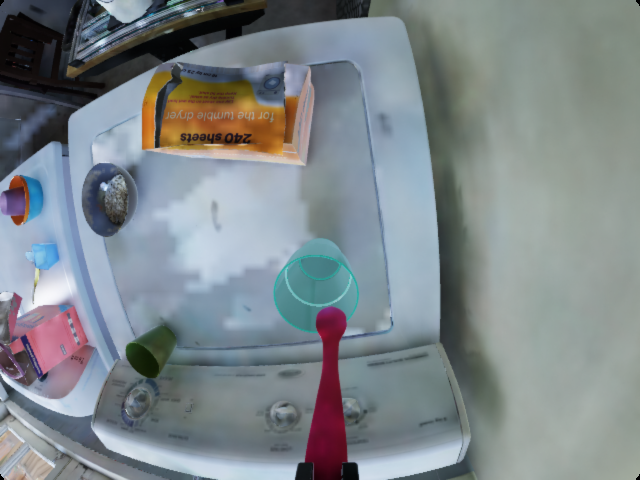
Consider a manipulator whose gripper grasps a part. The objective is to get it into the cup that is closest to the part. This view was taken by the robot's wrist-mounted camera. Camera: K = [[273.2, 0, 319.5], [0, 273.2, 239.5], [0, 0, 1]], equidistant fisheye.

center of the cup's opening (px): (315,296)
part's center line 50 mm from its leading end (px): (330,343)
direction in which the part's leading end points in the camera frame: [0.05, -0.32, 0.95]
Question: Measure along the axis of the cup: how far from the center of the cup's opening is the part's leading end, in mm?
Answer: Unclear from this far: probably 19 to 48 mm. A closer look would settle it.
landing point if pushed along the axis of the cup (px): (331,293)
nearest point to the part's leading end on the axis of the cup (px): (314,310)
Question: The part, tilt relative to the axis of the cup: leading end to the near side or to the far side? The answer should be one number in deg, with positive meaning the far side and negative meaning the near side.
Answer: -7
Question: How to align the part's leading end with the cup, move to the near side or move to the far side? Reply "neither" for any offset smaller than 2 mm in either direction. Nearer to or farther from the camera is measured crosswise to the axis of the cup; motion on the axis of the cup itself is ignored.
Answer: far side
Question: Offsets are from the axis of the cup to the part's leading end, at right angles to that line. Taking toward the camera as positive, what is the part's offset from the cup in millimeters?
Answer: 4.6 mm
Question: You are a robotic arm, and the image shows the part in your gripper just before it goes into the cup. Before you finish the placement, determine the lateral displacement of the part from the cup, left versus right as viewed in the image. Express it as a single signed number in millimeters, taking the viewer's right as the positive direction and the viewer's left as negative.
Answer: +15.5 mm
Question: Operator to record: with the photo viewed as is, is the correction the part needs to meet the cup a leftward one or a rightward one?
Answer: Leftward
